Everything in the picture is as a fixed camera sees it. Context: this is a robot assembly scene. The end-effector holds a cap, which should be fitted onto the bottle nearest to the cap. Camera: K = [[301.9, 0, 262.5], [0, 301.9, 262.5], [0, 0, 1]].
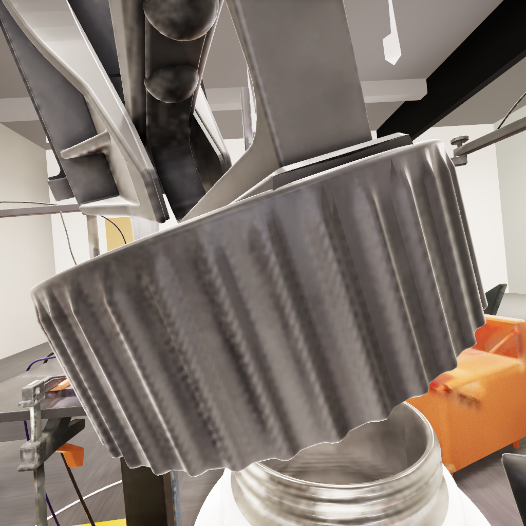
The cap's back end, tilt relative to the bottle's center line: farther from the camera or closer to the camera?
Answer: closer
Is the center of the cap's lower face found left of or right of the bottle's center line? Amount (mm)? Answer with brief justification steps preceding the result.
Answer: Lower end at (281,327), bottle at (327,418)
Gap along the axis ≈ 35.4 mm
Pushed straight on, it lands at (294,504)
Its miss has a component of 38.1 px left
Scale that way ≈ 4.0 px/mm
Offset = 38.1 / 4.0 = 9.5 mm
Answer: 9.5 mm left
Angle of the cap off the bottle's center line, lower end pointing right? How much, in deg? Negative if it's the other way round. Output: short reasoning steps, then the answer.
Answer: Lower end at (281,327)
50 mm back along its center line: (188,76)
If it were straight, that would be at (261,80)
The difference has a component of 64.9 px left
At about 5.16 px/mm, that's 64.9 / 5.16 = 12.6 mm
Its back end leans asin(12.6 / 50) = 15° that way, so its lower end points right
Answer: 15
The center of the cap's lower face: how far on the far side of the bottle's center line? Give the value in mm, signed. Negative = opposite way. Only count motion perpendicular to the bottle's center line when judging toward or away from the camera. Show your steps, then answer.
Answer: Lower end at (281,327), bottle at (327,418)
Gap along the axis ≈ 35.4 mm
Pushed straight on, it lands at (294,504)
Its miss has a component of 82.2 px closer to the camera
Scale that way ≈ 2.48 px/mm
Offset = 82.2 / 2.48 = 33.1 mm
Answer: -33.1
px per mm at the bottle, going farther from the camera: 1.7
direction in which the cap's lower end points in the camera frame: [0.34, 0.93, 0.12]
